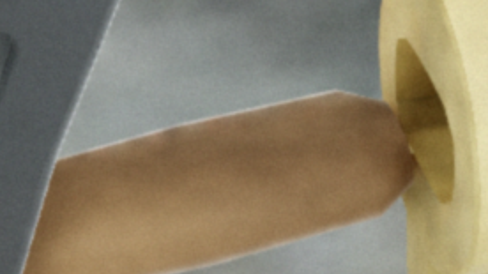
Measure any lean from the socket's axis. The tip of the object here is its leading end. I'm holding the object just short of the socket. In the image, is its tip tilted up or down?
Up
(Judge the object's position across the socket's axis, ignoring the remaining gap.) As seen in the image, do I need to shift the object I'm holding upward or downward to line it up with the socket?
upward
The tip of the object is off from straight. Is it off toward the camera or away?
toward
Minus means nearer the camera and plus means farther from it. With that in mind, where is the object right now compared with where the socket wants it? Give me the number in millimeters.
+12.0 mm
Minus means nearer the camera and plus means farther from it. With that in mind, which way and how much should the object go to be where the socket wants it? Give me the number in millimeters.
-12.0 mm
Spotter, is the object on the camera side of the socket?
No
